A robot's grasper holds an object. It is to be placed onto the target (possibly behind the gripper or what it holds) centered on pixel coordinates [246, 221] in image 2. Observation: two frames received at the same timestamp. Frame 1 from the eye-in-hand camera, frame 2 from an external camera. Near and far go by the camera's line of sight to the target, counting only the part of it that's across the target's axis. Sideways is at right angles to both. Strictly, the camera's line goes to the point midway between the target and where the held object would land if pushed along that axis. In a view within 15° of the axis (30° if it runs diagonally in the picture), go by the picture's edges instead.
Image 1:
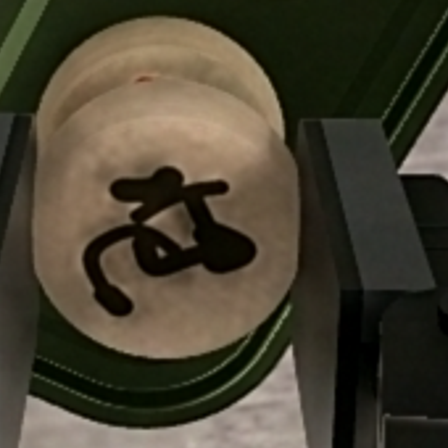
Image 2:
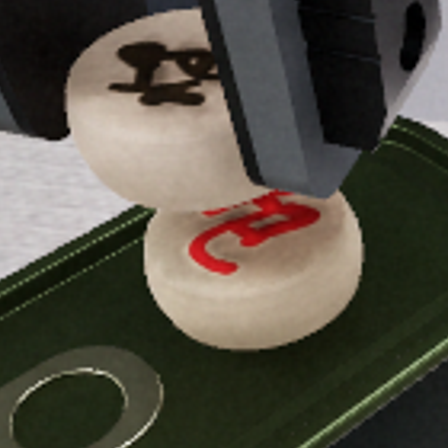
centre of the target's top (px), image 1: (160, 160)
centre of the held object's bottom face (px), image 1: (166, 194)
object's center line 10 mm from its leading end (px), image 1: (166, 245)
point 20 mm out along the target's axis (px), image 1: (165, 253)
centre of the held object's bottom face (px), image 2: (208, 146)
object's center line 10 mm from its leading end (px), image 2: (186, 65)
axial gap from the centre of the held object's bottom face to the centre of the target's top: 12 mm
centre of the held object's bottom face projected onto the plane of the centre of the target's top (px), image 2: (235, 232)
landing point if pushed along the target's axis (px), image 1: (163, 140)
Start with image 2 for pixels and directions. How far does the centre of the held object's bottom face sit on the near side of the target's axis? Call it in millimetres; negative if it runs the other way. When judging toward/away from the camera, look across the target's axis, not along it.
+2
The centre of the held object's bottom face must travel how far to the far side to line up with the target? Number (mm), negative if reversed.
+2
